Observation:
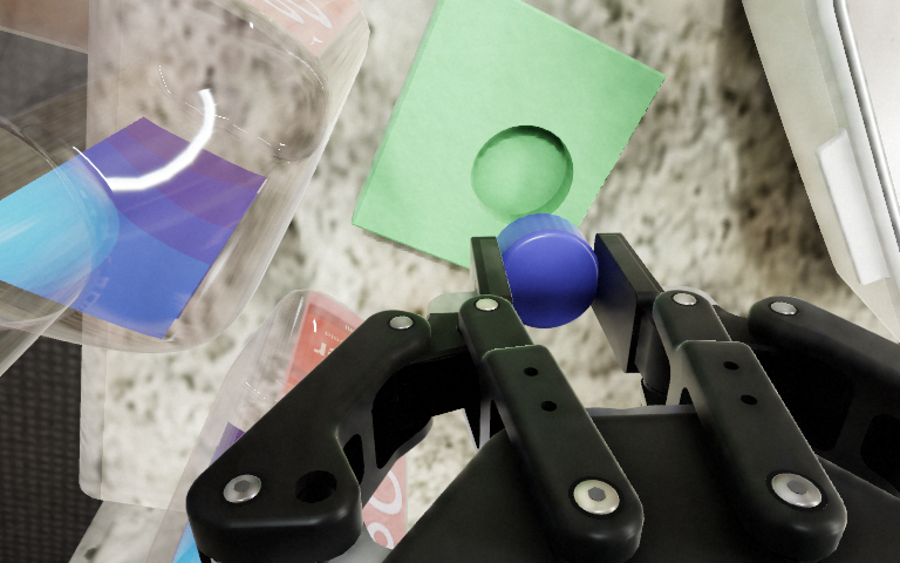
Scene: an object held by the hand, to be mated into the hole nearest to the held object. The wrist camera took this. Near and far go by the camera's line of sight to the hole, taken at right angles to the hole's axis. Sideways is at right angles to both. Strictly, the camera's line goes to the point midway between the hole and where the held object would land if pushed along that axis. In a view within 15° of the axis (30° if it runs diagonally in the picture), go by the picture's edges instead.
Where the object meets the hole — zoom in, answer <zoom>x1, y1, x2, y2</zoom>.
<zoom>370, 50, 670, 350</zoom>
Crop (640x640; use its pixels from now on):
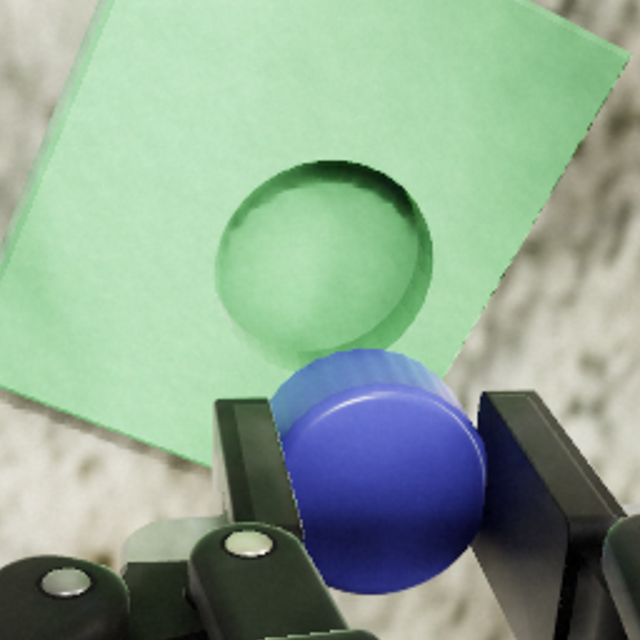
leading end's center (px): [359, 453]
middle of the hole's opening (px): [324, 271]
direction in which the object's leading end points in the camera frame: [-0.02, -0.37, 0.93]
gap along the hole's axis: 31 mm
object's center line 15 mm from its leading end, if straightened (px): [381, 503]
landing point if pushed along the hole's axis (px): [323, 371]
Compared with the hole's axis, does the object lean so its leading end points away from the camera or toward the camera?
away
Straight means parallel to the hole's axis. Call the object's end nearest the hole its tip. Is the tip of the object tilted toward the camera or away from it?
away
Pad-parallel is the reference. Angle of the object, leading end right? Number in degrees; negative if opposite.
+1
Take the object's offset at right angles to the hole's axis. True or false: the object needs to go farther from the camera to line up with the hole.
False
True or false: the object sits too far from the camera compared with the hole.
True
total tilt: 7 degrees
